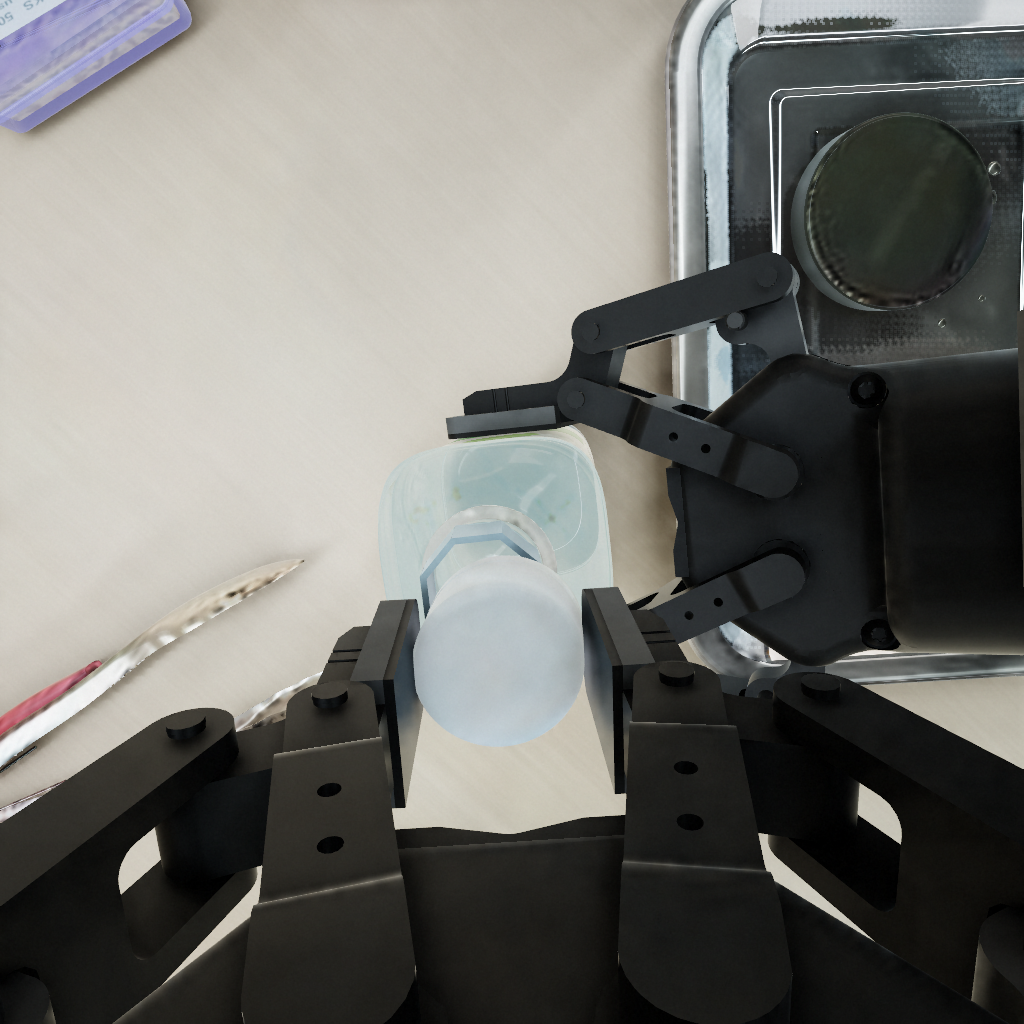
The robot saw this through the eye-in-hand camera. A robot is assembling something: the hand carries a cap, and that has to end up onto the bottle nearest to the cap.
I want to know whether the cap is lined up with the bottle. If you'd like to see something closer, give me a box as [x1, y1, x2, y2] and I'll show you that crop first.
[310, 450, 610, 750]
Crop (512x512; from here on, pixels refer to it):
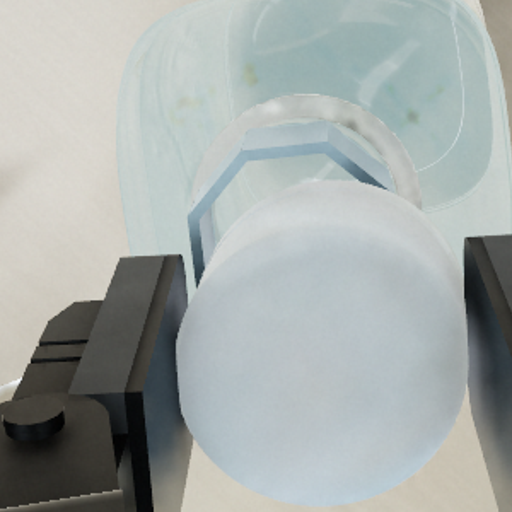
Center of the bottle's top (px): (296, 247)
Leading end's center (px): (333, 309)
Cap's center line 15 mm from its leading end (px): (336, 354)
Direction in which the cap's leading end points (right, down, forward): [-0.03, -0.18, 0.98]

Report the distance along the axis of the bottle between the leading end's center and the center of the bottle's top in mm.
Unclear when looking along the axis: about 0 to 16 mm. A side view would settle it.
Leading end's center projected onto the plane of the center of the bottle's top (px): (332, 296)

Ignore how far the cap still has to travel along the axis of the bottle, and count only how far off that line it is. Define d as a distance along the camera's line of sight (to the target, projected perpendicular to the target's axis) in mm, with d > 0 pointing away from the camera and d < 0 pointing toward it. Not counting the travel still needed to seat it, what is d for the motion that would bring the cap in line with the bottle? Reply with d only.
-6.1

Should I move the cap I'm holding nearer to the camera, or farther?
I should move it nearer.

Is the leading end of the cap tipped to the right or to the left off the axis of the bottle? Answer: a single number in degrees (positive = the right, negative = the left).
-1

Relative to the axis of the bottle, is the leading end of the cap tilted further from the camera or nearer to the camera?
Nearer
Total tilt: 2°
